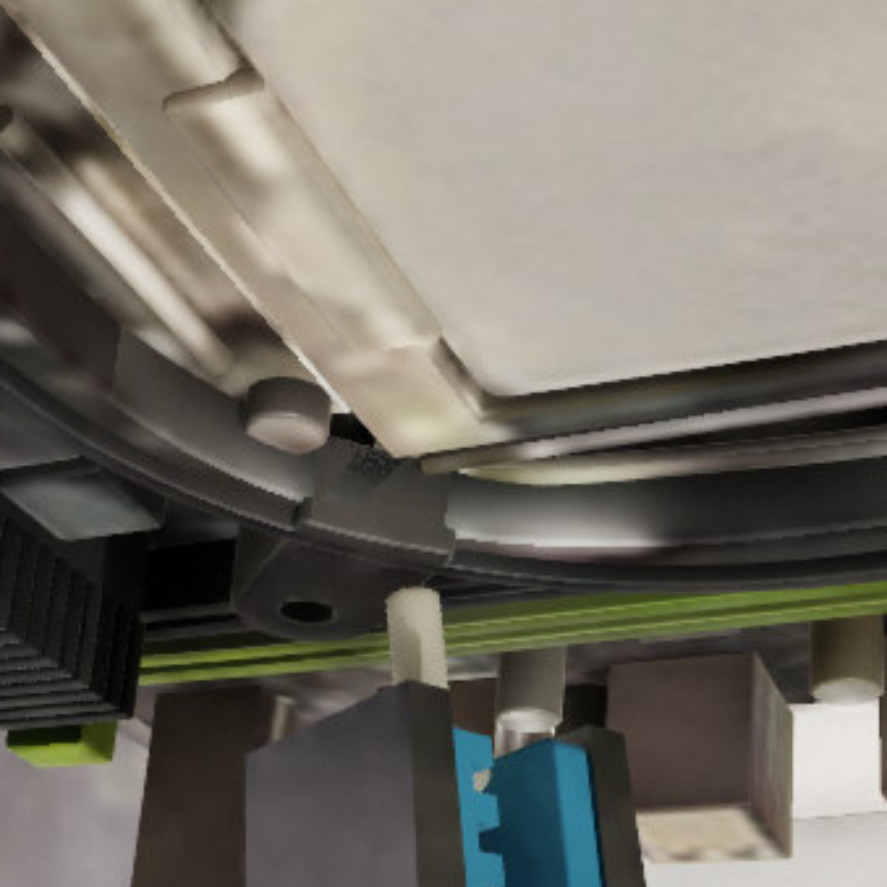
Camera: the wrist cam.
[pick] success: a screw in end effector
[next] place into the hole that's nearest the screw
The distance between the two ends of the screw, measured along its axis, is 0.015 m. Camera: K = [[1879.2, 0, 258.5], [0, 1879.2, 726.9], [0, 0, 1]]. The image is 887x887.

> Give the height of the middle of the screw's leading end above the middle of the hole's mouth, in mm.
1.9
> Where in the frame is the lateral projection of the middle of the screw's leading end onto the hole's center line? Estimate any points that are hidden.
[304, 636]
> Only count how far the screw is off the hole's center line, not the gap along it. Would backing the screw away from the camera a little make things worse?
No
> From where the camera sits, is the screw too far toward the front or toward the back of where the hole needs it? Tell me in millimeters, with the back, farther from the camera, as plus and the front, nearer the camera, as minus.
-9.4 mm
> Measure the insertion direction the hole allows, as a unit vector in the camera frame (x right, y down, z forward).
[0.10, -0.94, 0.34]
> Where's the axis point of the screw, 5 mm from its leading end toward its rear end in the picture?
[418, 658]
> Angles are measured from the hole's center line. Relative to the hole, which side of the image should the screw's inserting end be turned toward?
Right
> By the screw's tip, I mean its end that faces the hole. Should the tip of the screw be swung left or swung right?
It should be swung right.
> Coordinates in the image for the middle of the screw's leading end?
[412, 594]
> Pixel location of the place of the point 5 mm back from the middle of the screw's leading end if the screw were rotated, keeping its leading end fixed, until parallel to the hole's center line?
[407, 658]
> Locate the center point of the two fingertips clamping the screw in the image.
[434, 757]
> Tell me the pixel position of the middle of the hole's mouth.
[306, 613]
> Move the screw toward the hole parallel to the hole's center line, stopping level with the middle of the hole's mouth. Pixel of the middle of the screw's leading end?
[413, 570]
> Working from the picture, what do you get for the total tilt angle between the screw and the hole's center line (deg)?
9
